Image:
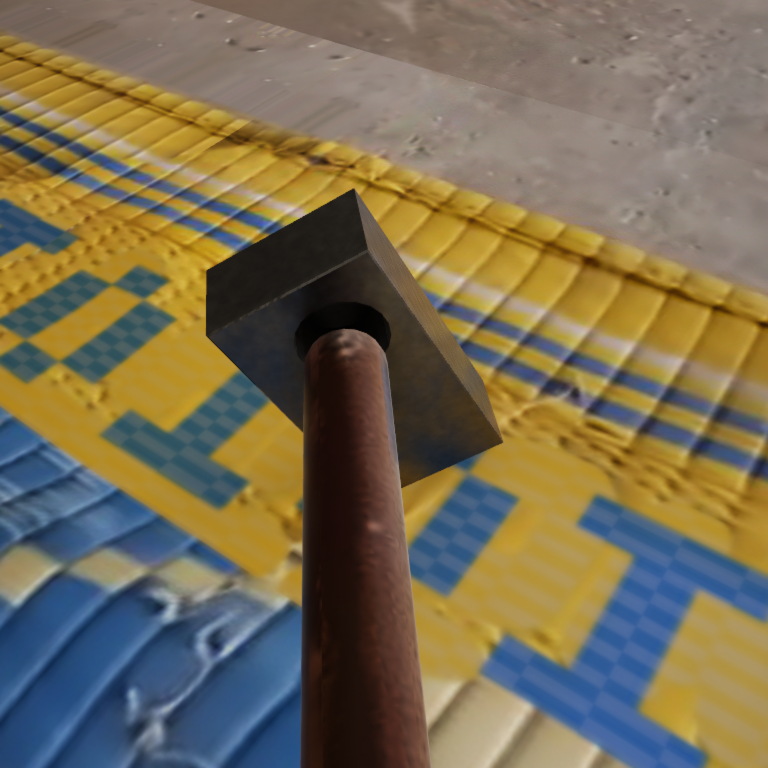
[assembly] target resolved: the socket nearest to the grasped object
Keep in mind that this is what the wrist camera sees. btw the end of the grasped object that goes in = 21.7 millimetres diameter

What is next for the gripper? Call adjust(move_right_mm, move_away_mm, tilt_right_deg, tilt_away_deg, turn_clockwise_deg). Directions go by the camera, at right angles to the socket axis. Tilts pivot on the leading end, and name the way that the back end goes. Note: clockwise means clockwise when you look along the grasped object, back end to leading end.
adjust(0.1, -4.7, 4, 4, 0)
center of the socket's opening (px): (342, 339)
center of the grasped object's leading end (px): (345, 358)
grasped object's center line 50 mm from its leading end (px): (352, 502)
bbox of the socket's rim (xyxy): [294, 301, 390, 374]
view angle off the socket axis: 42°
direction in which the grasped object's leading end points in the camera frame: [-0.07, -0.66, 0.75]
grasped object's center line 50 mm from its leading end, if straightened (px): (370, 510)
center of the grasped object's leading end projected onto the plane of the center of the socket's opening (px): (344, 352)
